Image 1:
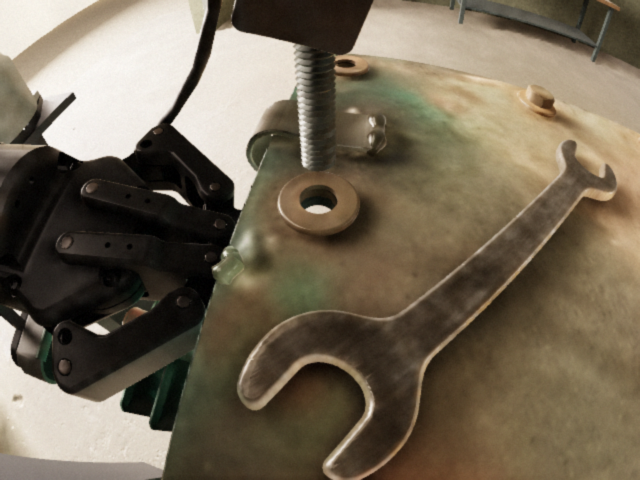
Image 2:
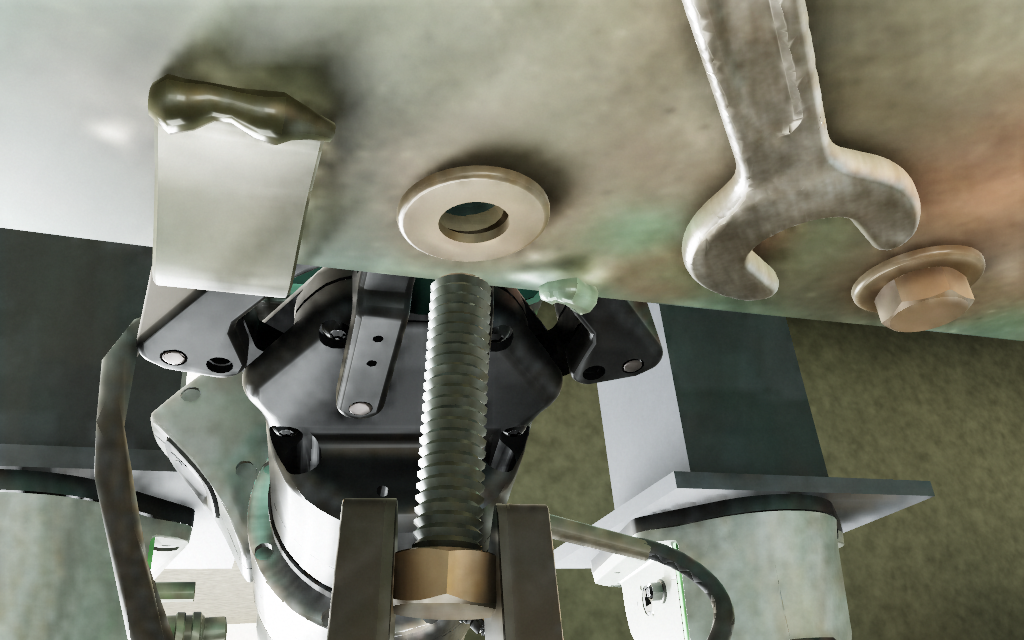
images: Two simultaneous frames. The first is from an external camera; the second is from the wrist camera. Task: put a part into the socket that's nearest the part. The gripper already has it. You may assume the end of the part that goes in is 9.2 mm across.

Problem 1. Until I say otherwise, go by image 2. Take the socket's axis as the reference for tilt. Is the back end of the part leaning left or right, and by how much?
Left, 6°
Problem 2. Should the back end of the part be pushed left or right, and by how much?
Right, 6°
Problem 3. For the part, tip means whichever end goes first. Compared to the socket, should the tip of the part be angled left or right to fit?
Left.
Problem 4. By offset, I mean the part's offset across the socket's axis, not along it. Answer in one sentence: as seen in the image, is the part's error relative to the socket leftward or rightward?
Its error is leftward.
